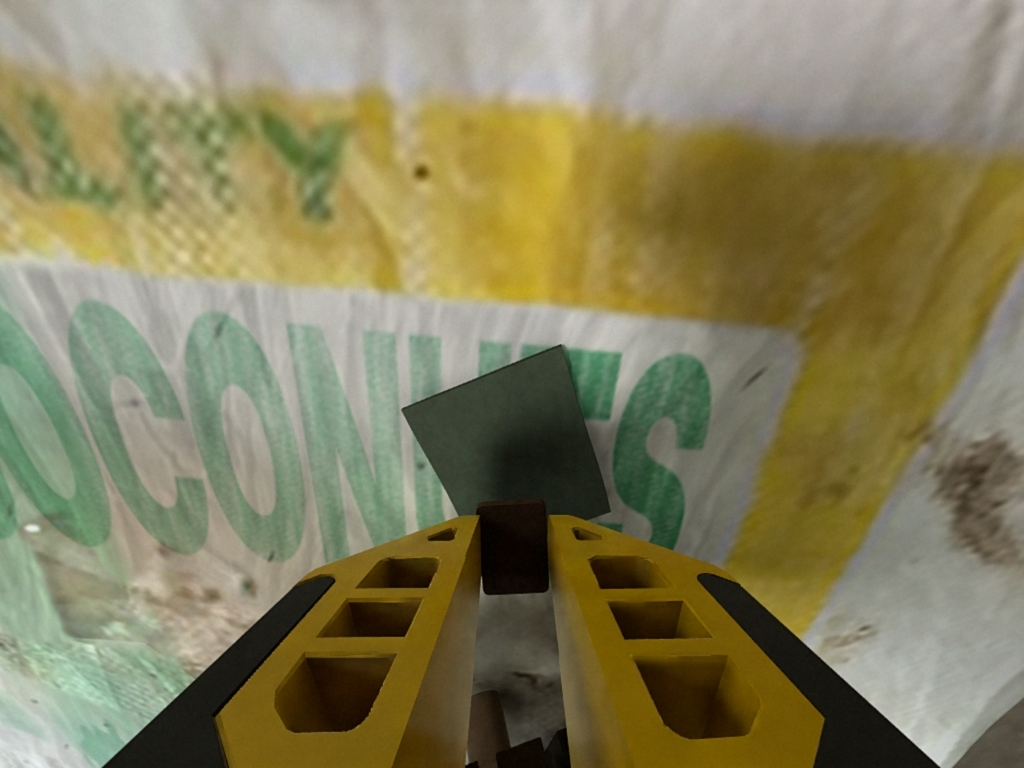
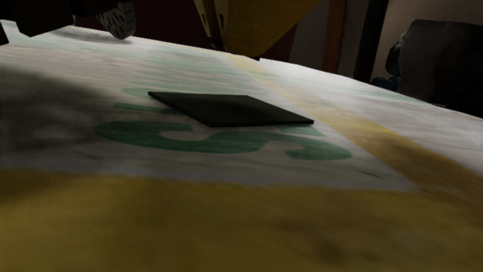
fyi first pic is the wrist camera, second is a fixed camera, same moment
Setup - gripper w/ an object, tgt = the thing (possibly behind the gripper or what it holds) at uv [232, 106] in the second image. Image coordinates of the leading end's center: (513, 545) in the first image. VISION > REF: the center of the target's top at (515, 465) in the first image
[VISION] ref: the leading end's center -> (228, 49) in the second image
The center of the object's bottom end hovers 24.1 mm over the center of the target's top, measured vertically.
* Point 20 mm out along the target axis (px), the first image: (513, 514)
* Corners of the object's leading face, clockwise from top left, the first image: (476, 501), (545, 498), (548, 587), (483, 590)
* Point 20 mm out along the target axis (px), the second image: (240, 61)
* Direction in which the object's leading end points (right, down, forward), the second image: [-0.35, 0.90, 0.25]
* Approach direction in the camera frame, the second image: [-0.17, 0.94, 0.30]
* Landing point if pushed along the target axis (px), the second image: (220, 104)
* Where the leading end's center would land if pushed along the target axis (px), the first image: (515, 482)
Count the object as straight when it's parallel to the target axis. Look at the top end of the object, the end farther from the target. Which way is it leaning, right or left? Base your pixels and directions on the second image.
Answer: Right
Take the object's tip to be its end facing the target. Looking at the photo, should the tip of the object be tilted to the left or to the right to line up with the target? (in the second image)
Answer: To the right.
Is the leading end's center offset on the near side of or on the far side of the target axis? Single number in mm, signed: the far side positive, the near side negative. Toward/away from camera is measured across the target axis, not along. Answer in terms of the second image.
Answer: -2
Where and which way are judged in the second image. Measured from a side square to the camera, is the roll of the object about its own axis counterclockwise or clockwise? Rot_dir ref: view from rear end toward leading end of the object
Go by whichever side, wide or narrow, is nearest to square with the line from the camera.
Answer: Counterclockwise
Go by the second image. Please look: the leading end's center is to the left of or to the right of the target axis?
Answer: Left
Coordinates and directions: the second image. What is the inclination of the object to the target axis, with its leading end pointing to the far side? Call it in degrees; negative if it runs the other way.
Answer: -1.9
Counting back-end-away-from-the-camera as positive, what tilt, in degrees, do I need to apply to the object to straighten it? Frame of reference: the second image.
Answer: -1.9 degrees
